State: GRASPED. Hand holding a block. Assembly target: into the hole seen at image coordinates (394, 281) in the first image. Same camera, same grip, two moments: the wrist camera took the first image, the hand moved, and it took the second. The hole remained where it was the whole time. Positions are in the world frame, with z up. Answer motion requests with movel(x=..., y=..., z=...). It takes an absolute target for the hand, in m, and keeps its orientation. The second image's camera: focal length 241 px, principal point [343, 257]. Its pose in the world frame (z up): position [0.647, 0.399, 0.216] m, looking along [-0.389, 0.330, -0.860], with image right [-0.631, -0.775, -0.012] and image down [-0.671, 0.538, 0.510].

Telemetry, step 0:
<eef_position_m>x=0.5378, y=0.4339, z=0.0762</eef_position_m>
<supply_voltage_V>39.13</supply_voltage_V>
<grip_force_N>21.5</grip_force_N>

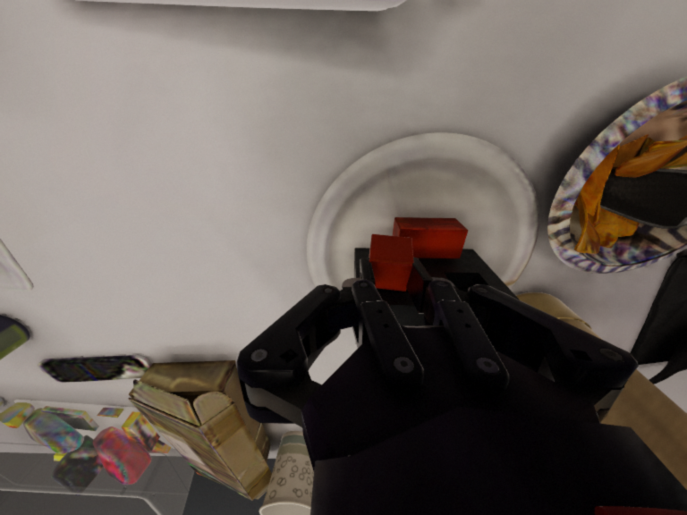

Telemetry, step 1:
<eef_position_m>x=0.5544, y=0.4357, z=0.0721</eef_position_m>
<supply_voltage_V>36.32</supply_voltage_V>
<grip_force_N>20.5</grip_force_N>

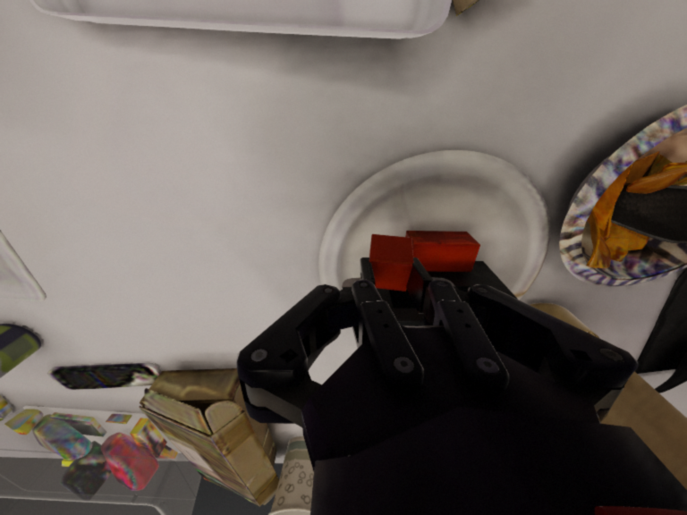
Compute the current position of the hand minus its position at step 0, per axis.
x=0.0166, y=0.0018, z=-0.0041
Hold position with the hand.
movel(x=0.5544, y=0.4357, z=0.0721)
